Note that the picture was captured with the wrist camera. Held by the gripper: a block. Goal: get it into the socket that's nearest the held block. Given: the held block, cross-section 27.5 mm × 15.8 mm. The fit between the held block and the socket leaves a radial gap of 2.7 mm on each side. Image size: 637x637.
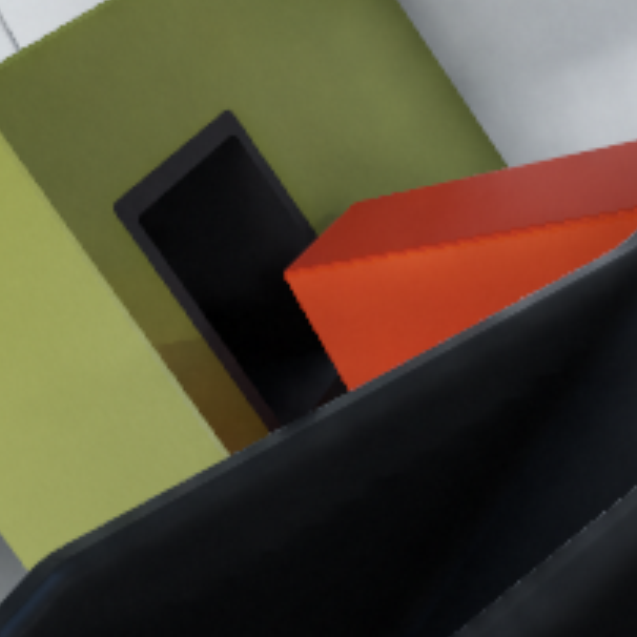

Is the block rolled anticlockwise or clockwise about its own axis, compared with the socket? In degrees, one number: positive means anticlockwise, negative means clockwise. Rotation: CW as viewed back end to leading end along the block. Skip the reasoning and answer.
-1
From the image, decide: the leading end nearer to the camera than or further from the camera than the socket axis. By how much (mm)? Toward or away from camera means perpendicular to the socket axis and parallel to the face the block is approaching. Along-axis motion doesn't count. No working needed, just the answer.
6.6 mm further
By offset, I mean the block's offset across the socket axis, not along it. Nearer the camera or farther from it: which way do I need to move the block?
Nearer the camera.
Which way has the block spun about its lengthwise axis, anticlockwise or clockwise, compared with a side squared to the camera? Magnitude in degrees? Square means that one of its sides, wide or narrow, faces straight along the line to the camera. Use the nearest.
33° anticlockwise
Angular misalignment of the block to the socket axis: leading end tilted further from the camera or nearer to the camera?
further
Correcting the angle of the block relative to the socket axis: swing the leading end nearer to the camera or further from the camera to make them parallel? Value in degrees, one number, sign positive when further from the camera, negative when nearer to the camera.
-4
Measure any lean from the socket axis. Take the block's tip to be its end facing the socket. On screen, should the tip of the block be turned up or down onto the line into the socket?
down
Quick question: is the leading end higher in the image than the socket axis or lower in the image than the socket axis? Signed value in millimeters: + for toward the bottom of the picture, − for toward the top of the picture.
10.6
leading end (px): (369, 328)
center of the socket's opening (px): (261, 277)
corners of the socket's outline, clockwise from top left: (135, 218), (233, 132), (369, 329), (291, 439)
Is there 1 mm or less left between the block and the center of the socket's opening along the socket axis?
no
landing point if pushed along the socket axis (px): (323, 344)
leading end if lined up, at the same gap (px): (306, 258)
